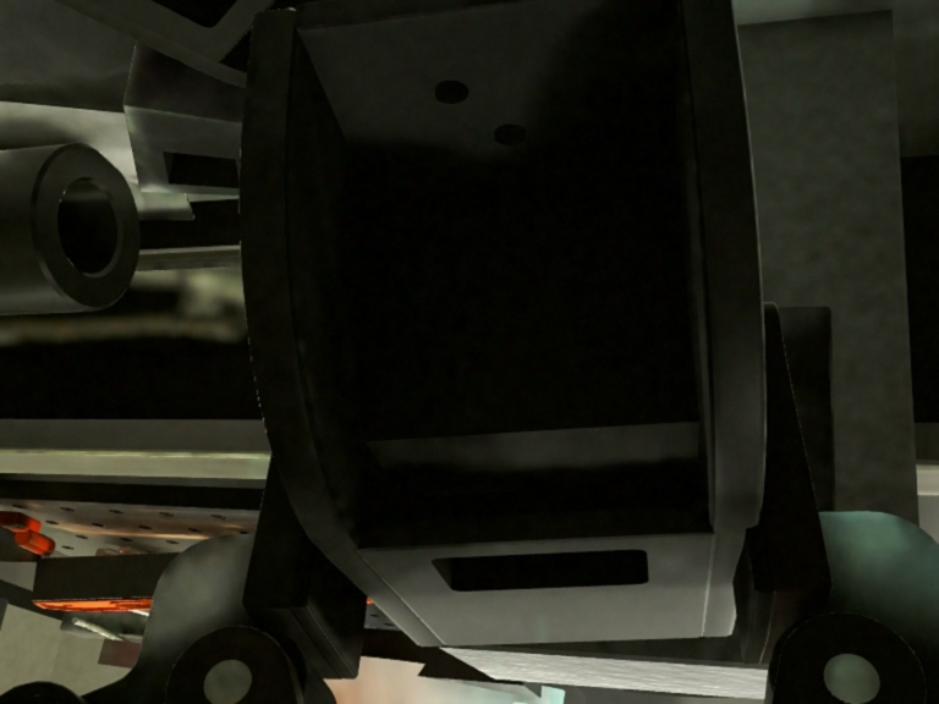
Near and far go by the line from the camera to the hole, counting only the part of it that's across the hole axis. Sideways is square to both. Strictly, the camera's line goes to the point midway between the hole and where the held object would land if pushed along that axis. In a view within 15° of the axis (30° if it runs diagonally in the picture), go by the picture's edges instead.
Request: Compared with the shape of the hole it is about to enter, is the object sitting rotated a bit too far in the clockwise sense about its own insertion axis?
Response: No

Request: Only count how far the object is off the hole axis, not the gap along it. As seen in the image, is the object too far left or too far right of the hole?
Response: Too far left

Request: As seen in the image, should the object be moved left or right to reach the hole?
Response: Right

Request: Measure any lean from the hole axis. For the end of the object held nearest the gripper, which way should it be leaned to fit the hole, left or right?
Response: left

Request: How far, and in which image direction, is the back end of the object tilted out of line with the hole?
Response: 7° to the right

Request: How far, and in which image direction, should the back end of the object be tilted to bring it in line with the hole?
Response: 7° to the left

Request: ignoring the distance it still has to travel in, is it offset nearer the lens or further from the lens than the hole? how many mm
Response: nearer the lens, 7.2 mm

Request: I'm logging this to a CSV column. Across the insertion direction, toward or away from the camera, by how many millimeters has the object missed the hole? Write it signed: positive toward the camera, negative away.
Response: 7.2
